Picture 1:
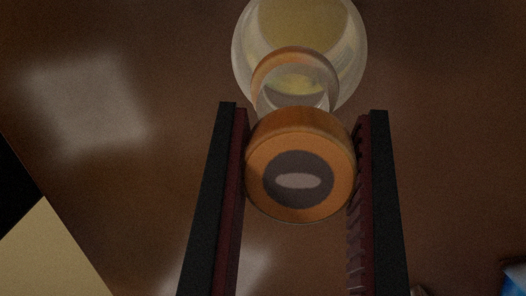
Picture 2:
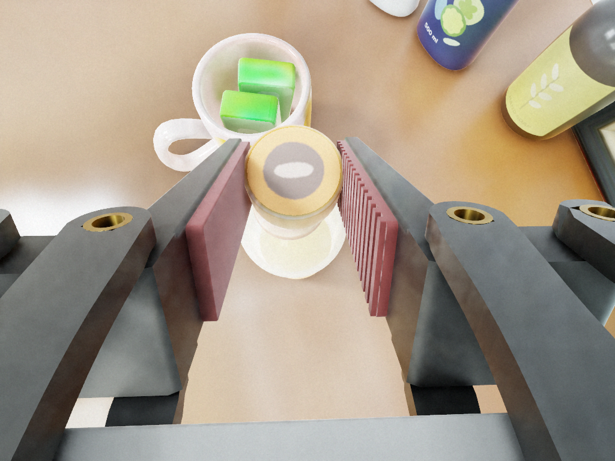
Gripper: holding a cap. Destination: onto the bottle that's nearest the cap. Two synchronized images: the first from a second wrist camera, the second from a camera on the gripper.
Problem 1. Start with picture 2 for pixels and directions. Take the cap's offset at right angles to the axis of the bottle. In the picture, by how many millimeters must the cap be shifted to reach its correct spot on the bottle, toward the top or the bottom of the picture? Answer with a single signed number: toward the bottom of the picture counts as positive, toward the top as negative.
-3.0 mm
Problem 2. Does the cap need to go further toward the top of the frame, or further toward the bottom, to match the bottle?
Further toward the top
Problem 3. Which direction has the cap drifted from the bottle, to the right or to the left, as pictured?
It has drifted to the right.
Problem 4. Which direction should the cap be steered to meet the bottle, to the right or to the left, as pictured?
It should be steered to the left.
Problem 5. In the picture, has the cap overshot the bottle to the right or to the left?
It has overshot to the right.
